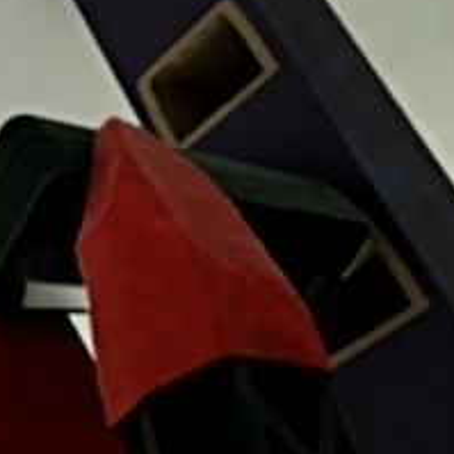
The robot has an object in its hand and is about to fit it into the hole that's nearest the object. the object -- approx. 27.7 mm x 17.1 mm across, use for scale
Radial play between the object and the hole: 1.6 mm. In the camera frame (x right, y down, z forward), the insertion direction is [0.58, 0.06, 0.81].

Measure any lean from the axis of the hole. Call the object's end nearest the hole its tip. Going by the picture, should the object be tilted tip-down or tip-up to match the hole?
tip-up
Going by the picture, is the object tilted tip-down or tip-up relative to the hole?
tip-down
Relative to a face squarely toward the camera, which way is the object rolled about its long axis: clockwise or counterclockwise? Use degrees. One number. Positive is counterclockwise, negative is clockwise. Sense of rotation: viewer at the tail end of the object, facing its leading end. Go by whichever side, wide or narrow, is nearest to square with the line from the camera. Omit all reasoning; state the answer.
-32
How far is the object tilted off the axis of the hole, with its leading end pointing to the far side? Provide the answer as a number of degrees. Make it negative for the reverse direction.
-6
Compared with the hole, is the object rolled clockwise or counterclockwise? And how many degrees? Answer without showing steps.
Counterclockwise, 19°
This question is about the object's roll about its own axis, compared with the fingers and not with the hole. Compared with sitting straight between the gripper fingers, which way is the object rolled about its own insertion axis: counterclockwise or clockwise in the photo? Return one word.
counterclockwise
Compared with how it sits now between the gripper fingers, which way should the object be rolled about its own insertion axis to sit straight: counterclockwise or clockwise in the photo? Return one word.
clockwise
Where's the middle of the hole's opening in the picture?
(333, 300)
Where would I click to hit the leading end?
(321, 249)
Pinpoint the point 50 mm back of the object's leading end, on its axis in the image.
(166, 228)
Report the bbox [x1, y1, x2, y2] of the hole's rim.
[263, 225, 411, 373]
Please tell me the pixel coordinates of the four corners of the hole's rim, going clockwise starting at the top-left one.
(263, 296), (361, 225), (411, 304), (306, 373)
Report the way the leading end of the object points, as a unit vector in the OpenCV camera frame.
[0.67, 0.16, 0.72]
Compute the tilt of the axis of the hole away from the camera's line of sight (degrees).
27°
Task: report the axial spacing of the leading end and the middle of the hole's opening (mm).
4 mm
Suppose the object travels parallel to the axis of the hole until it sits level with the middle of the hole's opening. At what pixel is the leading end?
(329, 248)
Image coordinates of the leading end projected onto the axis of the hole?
(325, 301)
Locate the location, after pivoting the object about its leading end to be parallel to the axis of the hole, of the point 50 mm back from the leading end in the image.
(193, 259)
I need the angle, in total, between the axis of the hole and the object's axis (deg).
10°
